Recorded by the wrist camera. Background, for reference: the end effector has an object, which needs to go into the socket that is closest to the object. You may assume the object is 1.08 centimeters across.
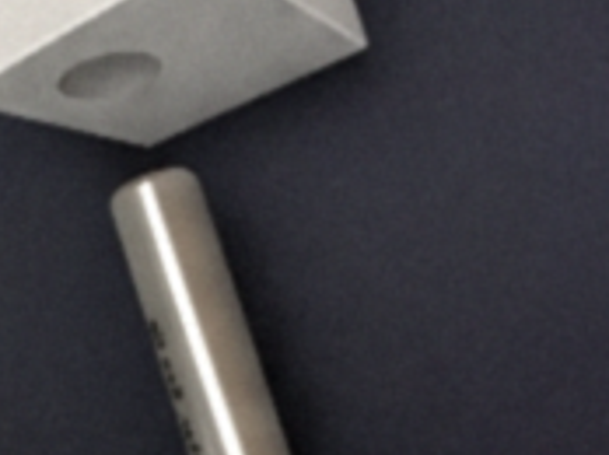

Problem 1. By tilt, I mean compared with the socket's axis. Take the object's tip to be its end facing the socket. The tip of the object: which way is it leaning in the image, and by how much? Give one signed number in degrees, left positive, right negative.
5°
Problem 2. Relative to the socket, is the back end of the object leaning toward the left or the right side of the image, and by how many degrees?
Toward the right side, 5 degrees
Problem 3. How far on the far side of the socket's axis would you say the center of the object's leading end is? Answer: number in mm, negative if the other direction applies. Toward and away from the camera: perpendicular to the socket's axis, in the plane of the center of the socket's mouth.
4.3
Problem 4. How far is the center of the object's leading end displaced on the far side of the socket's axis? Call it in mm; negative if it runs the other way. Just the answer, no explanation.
4.3
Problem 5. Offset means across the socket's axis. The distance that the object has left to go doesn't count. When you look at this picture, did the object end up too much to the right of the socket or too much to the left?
right
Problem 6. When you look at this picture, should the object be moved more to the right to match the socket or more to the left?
left
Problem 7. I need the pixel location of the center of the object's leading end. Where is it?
(151, 184)
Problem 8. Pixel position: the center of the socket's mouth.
(110, 76)
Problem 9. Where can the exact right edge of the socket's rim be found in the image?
(162, 64)
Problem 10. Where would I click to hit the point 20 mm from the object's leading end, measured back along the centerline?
(204, 344)
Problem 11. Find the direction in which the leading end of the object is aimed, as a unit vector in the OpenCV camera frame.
[-0.30, -0.91, 0.28]
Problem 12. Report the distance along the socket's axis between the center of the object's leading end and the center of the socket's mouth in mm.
13.0 mm
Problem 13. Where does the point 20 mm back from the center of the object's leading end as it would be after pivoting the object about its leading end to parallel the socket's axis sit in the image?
(188, 348)
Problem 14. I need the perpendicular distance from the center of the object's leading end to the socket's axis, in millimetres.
4.7
